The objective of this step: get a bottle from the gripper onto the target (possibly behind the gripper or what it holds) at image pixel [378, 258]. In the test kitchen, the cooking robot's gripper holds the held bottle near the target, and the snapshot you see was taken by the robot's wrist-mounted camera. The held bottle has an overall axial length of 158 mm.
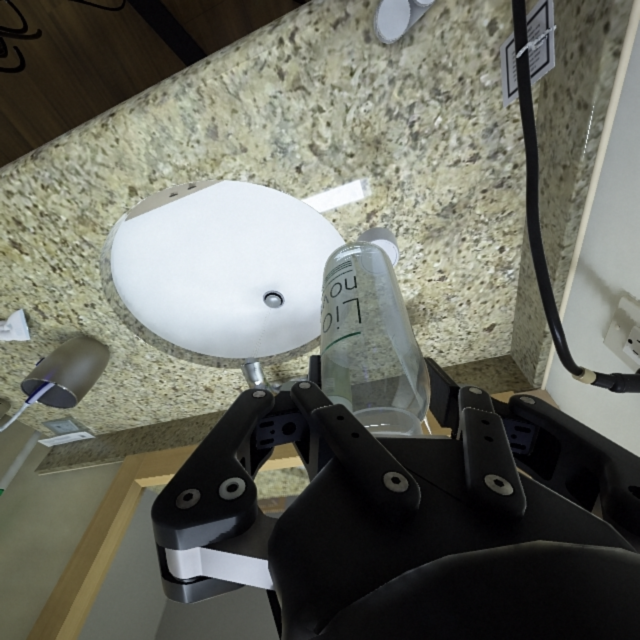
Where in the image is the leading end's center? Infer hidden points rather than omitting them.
(357, 270)
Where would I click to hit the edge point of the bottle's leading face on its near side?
(349, 241)
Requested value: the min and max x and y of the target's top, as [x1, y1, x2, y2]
[358, 238, 399, 275]
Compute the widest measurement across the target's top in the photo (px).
42
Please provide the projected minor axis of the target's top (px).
35
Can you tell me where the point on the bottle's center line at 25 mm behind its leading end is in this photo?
(359, 289)
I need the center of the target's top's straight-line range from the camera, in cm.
24.0 cm
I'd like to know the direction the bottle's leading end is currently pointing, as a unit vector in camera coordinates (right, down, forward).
[0.02, -0.71, 0.71]
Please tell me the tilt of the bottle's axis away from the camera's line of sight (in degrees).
36
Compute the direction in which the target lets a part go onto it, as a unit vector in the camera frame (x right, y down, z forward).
[0.02, -0.64, 0.77]
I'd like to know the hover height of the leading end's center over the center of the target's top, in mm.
4.9
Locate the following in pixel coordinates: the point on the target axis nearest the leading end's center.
(379, 261)
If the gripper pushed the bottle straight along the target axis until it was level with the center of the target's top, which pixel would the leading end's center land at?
(356, 267)
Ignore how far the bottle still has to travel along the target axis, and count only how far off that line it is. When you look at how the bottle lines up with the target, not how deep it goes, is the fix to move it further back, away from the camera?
No
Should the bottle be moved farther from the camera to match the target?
No
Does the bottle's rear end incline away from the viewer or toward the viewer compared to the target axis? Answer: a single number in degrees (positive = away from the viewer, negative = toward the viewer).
5
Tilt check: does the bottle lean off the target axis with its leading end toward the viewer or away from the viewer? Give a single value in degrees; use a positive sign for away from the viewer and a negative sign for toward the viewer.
-5
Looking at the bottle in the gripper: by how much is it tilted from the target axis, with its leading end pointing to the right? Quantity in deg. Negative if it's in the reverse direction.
1
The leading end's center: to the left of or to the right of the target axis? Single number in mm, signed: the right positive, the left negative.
-19.2
